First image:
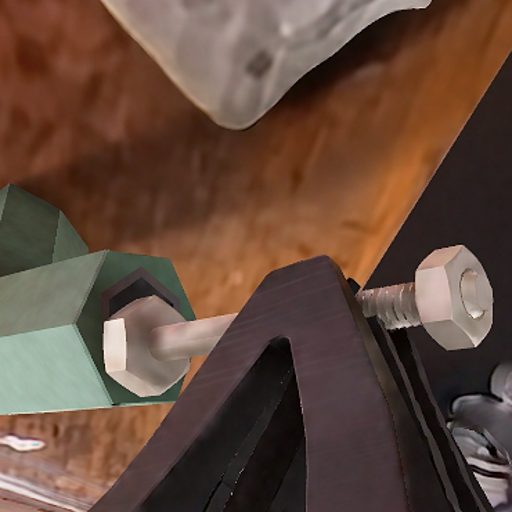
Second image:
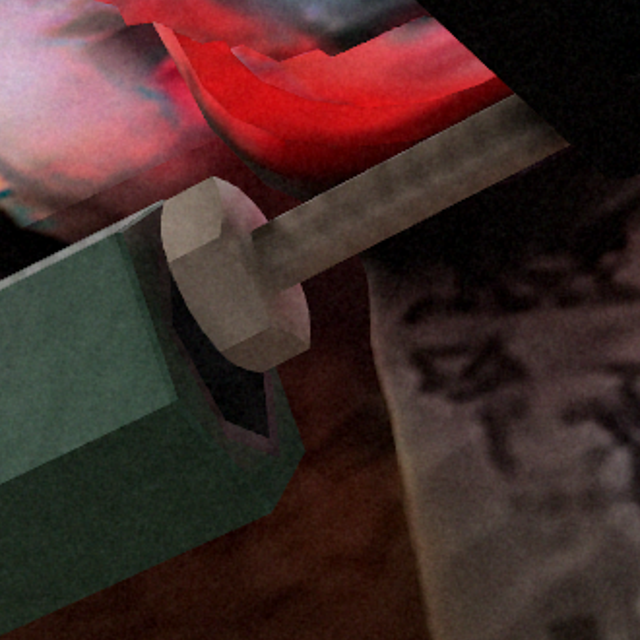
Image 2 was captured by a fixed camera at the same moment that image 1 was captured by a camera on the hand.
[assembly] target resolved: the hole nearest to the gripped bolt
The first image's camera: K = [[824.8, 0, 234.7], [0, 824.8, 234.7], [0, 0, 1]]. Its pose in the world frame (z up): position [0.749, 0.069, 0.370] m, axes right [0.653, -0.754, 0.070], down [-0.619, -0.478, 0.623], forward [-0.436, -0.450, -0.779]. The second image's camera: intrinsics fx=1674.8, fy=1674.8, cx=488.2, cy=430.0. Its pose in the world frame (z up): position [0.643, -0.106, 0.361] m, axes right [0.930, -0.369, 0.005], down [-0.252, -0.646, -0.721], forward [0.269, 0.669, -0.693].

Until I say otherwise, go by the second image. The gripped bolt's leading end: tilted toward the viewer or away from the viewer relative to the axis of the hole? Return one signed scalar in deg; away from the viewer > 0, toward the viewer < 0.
-1
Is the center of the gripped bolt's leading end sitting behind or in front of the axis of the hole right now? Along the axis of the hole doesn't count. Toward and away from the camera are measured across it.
In front
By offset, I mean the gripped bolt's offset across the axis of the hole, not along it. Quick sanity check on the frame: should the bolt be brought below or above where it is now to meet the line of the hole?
Below
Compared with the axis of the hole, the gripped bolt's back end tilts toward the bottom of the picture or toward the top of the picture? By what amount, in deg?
1 deg up
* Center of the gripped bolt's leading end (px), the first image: (135, 347)
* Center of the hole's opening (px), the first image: (143, 327)
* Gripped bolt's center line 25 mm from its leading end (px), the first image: (241, 331)
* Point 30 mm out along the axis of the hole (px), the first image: (273, 305)
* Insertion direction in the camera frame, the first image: [-0.75, 0.18, 0.63]
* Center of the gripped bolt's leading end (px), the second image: (205, 292)
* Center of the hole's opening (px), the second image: (220, 349)
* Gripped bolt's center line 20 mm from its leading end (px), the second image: (407, 188)
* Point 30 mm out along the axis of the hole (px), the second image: (523, 204)
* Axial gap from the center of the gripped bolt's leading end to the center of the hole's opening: 2 mm
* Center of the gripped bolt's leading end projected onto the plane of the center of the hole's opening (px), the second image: (187, 301)
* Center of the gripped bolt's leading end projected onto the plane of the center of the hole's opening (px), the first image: (128, 348)
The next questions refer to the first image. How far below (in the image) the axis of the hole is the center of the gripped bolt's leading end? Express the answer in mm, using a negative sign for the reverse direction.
3
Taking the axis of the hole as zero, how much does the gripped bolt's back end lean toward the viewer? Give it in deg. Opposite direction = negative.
1
